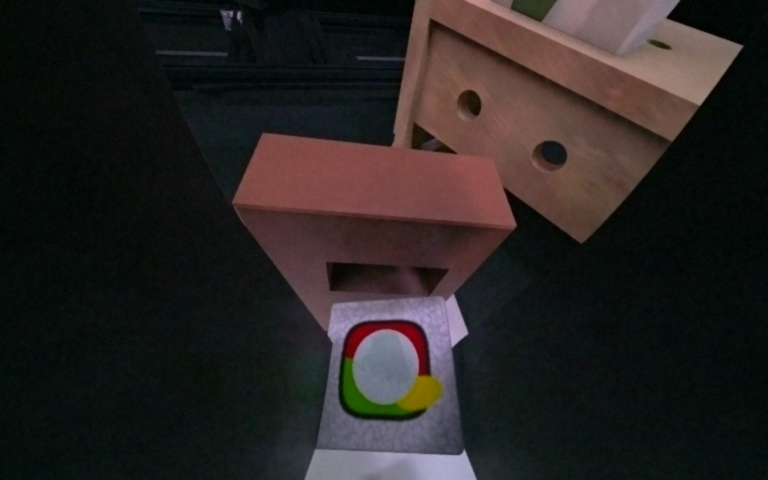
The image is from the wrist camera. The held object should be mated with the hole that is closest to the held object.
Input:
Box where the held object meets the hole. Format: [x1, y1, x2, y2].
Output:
[220, 160, 540, 480]
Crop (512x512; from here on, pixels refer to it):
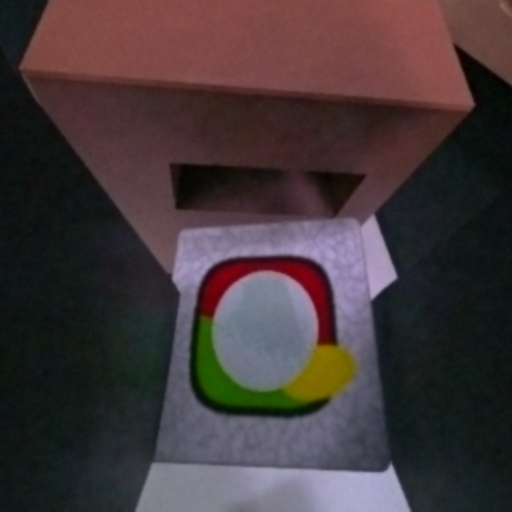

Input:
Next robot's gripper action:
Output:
Turn the held object 19° clockwise, as seen from its back end. Shift the held object 2.4 mm left and 6.8 mm toward the camera. Then guide it straight in.

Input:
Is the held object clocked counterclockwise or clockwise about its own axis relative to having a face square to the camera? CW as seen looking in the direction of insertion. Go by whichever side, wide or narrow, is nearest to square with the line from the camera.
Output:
Counterclockwise

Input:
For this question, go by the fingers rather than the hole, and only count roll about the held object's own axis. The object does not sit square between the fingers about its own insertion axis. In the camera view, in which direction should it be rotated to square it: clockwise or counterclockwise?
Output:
Clockwise

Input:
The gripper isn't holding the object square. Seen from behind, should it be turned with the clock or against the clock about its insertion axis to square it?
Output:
It should be turned with the clock.

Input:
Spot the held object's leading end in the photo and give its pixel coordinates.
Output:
(274, 240)

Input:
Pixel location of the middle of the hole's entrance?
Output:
(263, 193)

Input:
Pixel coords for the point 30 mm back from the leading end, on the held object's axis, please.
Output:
(276, 408)

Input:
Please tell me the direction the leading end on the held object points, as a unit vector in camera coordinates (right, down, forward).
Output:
[0.01, -0.83, 0.56]

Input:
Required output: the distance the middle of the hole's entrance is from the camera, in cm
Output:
8.8 cm

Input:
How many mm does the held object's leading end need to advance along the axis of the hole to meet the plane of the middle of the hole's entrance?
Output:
7.9 mm

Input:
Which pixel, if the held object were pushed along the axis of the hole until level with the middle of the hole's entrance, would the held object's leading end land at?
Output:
(274, 206)

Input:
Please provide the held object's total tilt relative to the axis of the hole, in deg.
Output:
1°
